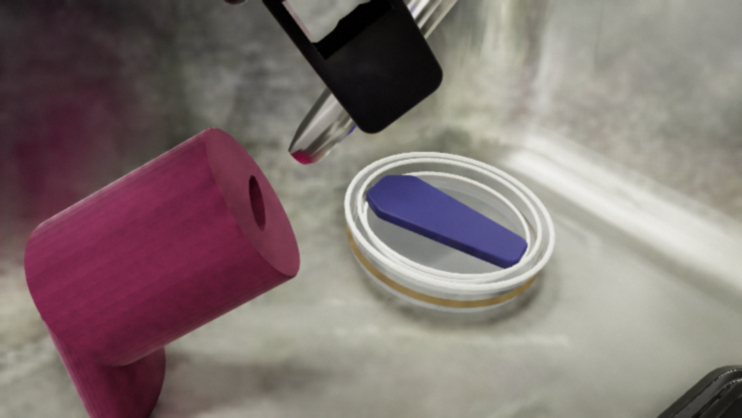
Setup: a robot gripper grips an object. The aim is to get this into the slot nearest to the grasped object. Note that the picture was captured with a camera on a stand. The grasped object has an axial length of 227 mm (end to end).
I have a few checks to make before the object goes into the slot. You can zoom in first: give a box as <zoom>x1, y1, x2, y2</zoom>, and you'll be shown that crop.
<zoom>110, 8, 520, 418</zoom>
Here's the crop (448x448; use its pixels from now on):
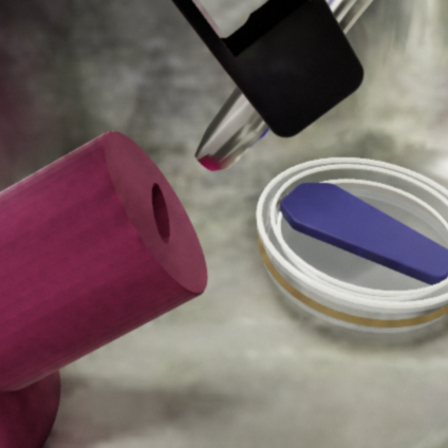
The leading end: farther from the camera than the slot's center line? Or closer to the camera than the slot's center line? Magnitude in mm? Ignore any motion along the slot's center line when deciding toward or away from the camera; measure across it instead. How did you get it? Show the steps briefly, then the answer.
Leading end at [204, 162], slot at [160, 211]
Gap along the axis ≈ 16.3 mm
Pushed straight in, it lands at [145, 195]
Its miss has a component of 5.4 px closer to the camera
Scale that way ≈ 1.2 px/mm
Offset = 5.4 / 1.2 = 4.5 mm
So: closer, 4.5 mm
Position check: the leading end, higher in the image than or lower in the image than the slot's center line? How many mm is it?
higher, 5.2 mm
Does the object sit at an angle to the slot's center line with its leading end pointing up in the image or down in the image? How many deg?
down, 19°
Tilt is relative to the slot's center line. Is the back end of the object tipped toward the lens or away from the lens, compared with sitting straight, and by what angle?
Toward the lens, 10°
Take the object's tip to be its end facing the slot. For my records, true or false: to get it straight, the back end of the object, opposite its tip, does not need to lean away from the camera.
False
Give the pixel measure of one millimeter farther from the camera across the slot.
1.2
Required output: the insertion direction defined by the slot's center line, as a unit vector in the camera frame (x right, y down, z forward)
[-0.88, 0.47, 0.09]
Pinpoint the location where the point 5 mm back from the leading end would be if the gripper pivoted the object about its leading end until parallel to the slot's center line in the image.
[223, 152]
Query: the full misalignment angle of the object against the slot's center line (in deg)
21°
